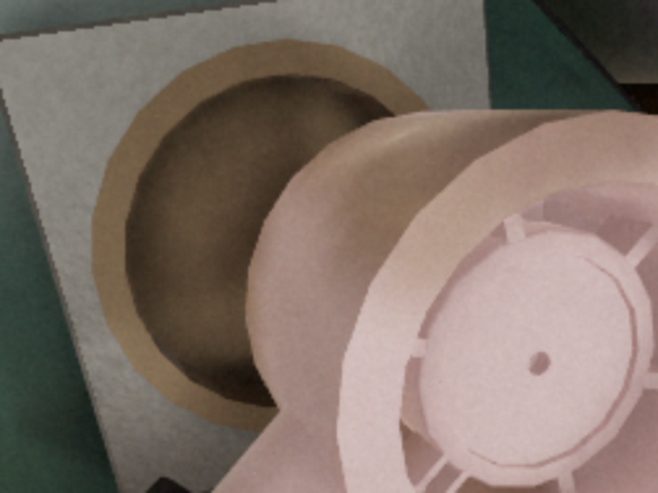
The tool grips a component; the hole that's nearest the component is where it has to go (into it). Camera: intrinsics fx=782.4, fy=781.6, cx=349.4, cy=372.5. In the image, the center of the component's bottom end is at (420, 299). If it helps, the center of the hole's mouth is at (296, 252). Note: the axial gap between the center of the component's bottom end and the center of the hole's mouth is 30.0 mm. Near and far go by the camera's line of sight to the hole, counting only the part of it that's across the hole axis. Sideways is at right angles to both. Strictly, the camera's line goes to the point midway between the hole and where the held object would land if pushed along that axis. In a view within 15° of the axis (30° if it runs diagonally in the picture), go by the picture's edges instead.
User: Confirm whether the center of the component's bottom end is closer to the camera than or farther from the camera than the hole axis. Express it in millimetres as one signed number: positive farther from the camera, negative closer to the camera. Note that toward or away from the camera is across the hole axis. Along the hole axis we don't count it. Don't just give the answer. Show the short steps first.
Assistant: Leading end at (420, 299), hole at (296, 252)
Gap along the axis ≈ 30.0 mm
Pushed straight in, it lands at (354, 262)
Its miss has a component of 55.3 px farther from the camera
Scale that way ≈ 4.64 px/mm
Offset = 55.3 / 4.64 = 11.9 mm
So: 11.9

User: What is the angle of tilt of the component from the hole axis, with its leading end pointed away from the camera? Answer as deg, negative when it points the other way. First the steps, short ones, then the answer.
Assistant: If it were straight, the component would be seen about 31° from end-on
It's seen about 27° from end-on
Its back end leans 31 - 27 = 4° closer to the camera, so its leading end points farther from the camera
So: 4

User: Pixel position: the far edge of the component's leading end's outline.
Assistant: (544, 372)

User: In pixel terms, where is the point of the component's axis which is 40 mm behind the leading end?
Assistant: (552, 370)

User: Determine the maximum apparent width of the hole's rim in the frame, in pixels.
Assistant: 338 px

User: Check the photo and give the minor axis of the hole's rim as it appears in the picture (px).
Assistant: 317 px

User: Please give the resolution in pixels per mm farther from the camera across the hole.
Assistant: 4.8

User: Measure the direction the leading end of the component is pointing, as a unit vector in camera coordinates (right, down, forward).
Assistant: [-0.32, -0.30, 0.90]

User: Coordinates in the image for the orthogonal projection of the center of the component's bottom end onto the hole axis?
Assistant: (354, 287)

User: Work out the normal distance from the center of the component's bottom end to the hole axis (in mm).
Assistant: 12.5 mm

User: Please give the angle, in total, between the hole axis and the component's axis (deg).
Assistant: 3°
